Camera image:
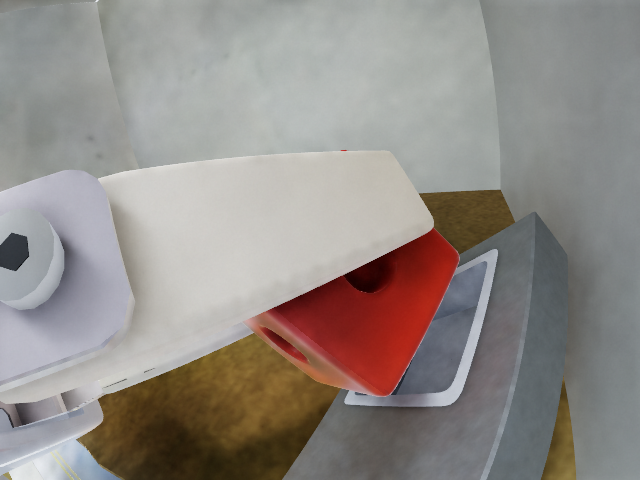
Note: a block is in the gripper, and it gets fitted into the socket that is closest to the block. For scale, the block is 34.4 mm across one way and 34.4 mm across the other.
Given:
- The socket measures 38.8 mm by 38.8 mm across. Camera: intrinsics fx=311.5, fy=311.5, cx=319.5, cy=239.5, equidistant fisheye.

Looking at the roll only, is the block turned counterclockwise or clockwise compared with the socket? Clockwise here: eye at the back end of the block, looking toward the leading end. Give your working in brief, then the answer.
Across its leading end, its midline runs from (348, 392) to (419, 275)
Matched to the socket, that would run from (353, 392) to (413, 277)
So it's rolled about 8° clockwise
Final answer: clockwise
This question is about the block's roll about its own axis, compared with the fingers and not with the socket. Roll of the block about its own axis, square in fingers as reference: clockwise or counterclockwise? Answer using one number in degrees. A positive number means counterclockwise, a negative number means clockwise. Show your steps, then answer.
Across its leading end, its midline runs from (348, 392) to (419, 275)
Square in the fingers, that would run from (353, 392) to (413, 277)
So it's rolled about 8° clockwise
Final answer: -8
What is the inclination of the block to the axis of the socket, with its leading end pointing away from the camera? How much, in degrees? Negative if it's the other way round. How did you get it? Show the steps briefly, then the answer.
Leading end at (388, 329)
10 mm back along its center line: (356, 302)
If it were straight, that would be at (356, 303)
The difference has a component of 0.0 px toward the camera
At about 1.2 px/mm, that's 0.0 / 1.2 = 0.0 mm
Its back end leans asin(0.0 / 10) = 0° that way
Final answer: 0
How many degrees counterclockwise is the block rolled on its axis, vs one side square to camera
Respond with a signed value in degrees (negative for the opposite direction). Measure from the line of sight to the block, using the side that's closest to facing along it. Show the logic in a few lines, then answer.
Across its leading end, its midline runs from (348, 392) to (419, 275)
Square to the camera, that would run from (339, 384) to (433, 272)
So it's rolled about 24° counterclockwise
Final answer: +24
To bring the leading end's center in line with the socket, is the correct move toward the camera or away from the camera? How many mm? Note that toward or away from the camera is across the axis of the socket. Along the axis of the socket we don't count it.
away, 10.3 mm
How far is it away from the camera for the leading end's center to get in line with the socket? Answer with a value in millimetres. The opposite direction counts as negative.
+10.3
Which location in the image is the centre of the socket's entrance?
(420, 333)
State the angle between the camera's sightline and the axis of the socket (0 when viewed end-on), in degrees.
62 deg
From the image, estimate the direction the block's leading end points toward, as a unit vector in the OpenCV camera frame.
[0.75, 0.66, 0.05]
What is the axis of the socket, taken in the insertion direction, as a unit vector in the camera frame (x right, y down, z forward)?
[0.76, 0.65, 0.05]
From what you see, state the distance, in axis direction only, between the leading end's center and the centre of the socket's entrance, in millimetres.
12.5 mm
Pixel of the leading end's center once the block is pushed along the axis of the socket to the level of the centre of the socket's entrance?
(423, 358)
